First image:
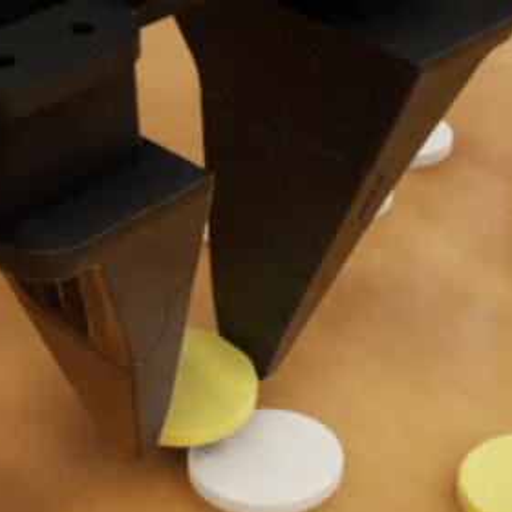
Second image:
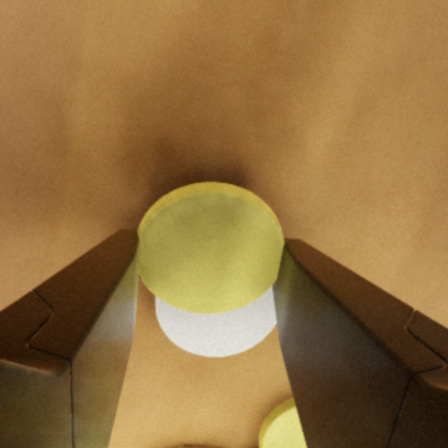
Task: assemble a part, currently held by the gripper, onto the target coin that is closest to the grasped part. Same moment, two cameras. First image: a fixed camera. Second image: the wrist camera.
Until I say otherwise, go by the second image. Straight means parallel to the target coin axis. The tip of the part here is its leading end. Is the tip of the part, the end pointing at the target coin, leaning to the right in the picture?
Yes

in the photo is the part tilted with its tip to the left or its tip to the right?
right

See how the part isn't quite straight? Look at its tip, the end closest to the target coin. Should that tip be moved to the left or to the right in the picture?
Left

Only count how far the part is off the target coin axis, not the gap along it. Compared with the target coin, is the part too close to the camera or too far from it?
Too close

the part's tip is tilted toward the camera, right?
yes

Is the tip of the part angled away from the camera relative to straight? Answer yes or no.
no

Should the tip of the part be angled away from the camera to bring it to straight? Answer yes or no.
yes
